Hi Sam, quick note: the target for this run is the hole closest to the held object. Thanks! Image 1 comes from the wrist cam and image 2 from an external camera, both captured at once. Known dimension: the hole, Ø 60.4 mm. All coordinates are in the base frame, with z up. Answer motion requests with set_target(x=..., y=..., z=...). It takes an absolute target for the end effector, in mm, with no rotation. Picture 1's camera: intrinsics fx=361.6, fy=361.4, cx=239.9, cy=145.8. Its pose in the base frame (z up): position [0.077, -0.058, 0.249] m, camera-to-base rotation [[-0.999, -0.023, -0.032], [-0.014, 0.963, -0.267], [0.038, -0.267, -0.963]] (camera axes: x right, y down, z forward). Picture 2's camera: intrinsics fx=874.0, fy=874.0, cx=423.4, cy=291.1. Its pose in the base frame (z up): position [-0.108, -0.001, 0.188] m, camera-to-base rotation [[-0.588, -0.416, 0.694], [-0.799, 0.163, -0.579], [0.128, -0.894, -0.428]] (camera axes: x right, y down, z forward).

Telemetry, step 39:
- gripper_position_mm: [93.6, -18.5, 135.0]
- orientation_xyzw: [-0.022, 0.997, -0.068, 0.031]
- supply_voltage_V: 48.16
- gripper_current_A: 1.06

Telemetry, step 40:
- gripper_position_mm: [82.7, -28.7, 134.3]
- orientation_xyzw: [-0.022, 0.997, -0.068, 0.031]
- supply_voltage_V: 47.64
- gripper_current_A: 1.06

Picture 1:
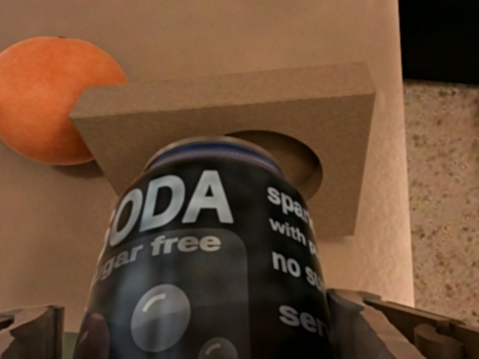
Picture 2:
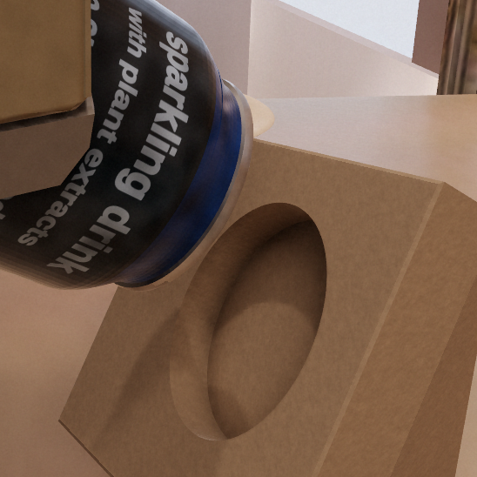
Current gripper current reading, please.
1.06 A

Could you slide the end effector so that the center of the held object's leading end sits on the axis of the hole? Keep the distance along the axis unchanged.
set_target(x=66.2, y=-17.9, z=116.8)
